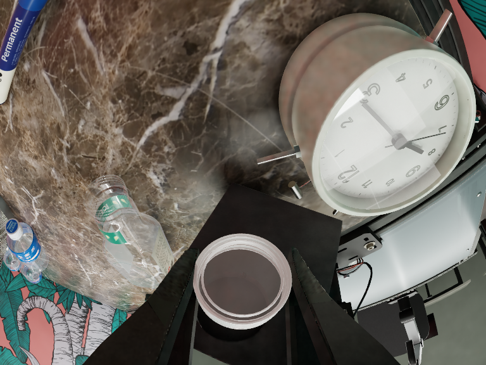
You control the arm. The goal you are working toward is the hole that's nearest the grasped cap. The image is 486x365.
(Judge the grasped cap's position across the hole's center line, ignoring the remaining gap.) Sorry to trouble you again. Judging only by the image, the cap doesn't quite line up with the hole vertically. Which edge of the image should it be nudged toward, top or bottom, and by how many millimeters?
Bottom, 3.0 mm

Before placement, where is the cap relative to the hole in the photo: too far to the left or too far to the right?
It's too far to the right.

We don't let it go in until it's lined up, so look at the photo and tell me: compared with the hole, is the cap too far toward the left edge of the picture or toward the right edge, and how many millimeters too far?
Toward the right edge, 3.6 mm
